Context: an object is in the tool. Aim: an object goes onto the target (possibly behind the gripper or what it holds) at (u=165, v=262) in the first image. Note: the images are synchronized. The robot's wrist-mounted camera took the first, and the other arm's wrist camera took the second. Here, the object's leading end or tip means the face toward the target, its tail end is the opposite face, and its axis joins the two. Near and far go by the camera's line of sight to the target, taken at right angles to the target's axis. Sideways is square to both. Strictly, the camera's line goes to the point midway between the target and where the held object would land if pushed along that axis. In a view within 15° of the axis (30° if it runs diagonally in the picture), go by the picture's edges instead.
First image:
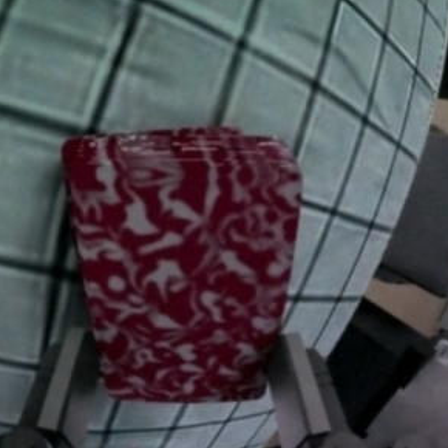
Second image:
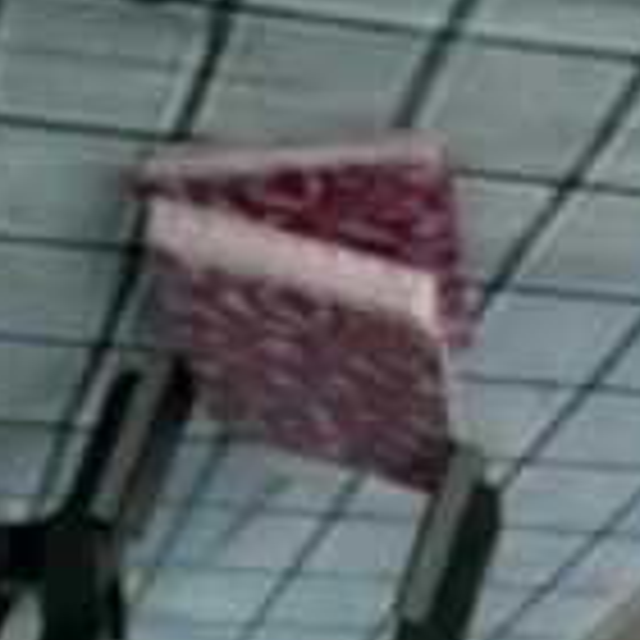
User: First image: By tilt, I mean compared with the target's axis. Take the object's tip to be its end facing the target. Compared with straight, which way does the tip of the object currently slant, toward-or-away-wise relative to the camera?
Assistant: Away from the camera

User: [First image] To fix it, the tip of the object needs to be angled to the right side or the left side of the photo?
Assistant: It needs to be angled to the left side.

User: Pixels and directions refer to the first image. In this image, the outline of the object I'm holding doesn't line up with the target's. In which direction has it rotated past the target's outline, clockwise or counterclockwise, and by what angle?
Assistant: Clockwise, 2°.

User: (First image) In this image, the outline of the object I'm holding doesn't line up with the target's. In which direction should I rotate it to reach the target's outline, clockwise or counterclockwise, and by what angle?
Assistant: Counterclockwise, 2°.
